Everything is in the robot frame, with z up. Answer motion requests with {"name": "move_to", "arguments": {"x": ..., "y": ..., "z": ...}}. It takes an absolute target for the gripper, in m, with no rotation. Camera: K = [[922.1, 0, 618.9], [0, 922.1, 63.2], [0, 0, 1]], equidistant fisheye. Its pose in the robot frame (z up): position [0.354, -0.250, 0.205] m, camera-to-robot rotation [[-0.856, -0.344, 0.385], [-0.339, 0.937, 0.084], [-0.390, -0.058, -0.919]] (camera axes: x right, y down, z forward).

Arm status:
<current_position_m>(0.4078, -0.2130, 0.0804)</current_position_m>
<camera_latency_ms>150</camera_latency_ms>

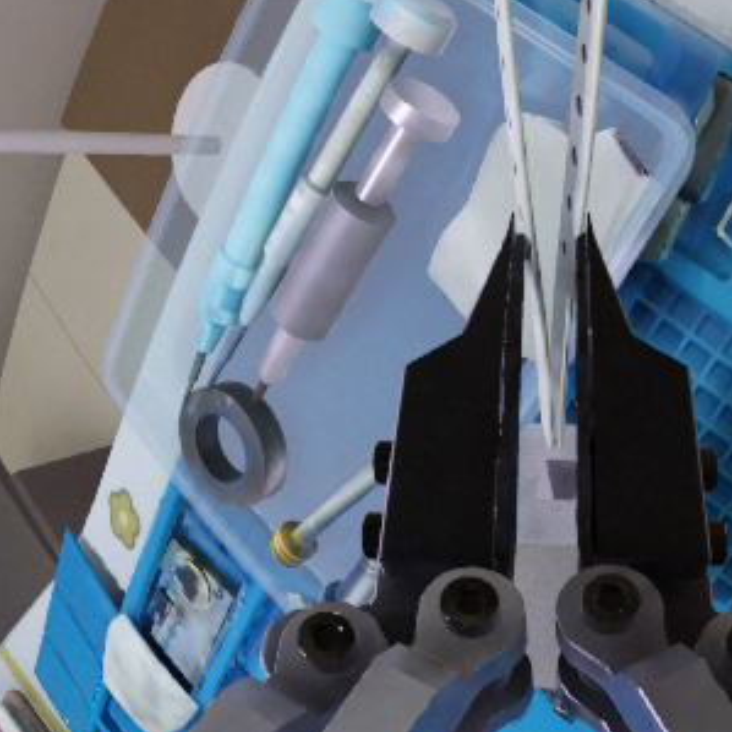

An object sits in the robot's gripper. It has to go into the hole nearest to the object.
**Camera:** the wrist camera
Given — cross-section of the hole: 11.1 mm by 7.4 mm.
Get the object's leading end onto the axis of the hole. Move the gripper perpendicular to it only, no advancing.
{"name": "move_to", "arguments": {"x": 0.4080, "y": -0.2129, "z": 0.0806}}

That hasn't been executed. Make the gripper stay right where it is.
{"name": "move_to", "arguments": {"x": 0.4078, "y": -0.2130, "z": 0.0804}}
